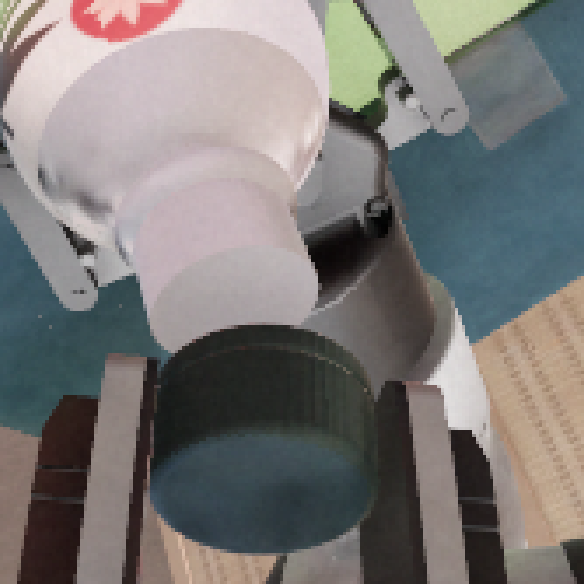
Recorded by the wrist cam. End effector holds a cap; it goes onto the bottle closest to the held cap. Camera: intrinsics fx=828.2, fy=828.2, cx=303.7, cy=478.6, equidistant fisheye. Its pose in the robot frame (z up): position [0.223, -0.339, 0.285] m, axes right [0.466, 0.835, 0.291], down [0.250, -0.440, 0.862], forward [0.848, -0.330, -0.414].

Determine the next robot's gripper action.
Tilt the cap's back end 13° right and 11° away from the camera, pivoting on its leading end. Then push it straight on.

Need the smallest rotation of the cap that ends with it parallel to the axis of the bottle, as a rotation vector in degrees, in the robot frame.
[-8, 15, 0]

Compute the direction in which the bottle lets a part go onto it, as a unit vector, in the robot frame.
[0.00, 0.00, -1.00]

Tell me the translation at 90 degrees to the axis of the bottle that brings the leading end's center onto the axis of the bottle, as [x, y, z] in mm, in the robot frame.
[-0.1, 0.5, 0.0]

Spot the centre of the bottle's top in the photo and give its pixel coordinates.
(235, 308)

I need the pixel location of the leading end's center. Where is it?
(262, 400)

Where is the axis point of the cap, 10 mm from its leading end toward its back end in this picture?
(263, 455)

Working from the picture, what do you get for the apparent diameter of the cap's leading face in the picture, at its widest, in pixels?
220

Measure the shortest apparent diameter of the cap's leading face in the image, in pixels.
143

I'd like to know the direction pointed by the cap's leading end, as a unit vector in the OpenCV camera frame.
[-0.04, -0.82, 0.57]

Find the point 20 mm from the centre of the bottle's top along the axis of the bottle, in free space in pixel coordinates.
(271, 414)

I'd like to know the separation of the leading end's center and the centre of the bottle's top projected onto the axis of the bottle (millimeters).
17.1

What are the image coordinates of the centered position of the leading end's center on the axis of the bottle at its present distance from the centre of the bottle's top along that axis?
(265, 398)

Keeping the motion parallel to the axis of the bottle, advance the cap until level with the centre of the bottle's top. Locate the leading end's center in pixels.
(233, 310)

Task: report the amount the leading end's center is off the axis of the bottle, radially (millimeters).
0.5
